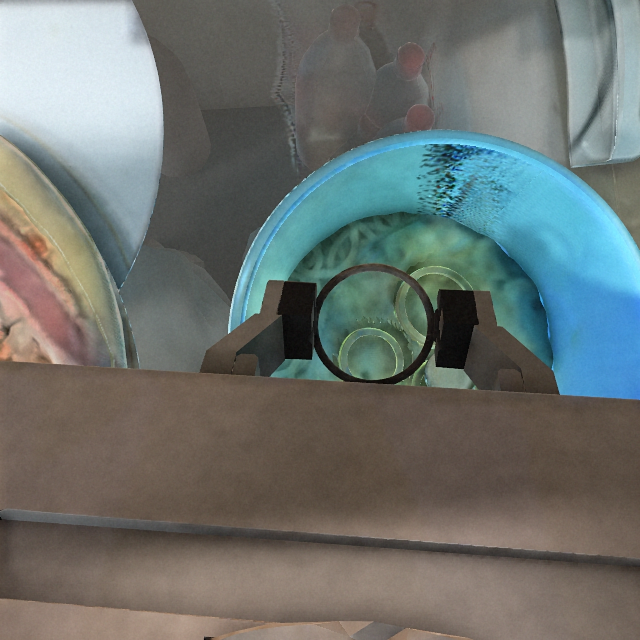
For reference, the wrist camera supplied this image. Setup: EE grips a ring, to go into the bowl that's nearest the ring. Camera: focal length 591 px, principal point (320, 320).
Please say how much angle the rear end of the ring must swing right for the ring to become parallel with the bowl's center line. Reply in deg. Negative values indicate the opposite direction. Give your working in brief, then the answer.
Leading end at (372, 325)
10 mm back along its center line: (373, 327)
If it were straight, that would be at (376, 322)
The difference has a component of 3.6 px left
At about 3.36 px/mm, that's 3.6 / 3.36 = 1.1 mm
Its rear end leans asin(1.1 / 10) = 6° that way, so its leading end points right
Answer: 6
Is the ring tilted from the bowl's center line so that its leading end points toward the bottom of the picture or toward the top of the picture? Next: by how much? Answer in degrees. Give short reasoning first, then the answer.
Leading end at (372, 325)
10 mm back along its center line: (373, 327)
If it were straight, that would be at (376, 322)
The difference has a component of 5.0 px toward the bottom of the picture
At about 3.36 px/mm, that's 5.0 / 3.36 = 1.5 mm
Its rear end leans asin(1.5 / 10) = 9° that way, so its leading end points toward the top of the picture
Answer: Up, 9°
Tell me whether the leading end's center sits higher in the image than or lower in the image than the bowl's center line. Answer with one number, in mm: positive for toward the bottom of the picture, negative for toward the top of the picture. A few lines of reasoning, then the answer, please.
Leading end at (372, 325), bowl at (450, 339)
Gap along the axis ≈ 36.4 mm
Pushed straight in, it lands at (359, 335)
Its miss has a component of 3.5 px toward the top of the picture
Scale that way ≈ 2.66 px/mm
Offset = 3.5 / 2.66 = 1.3 mm
Answer: -1.3
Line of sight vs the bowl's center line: 16°
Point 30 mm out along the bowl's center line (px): (474, 332)
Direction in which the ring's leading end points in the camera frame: [0.07, -0.04, 1.00]
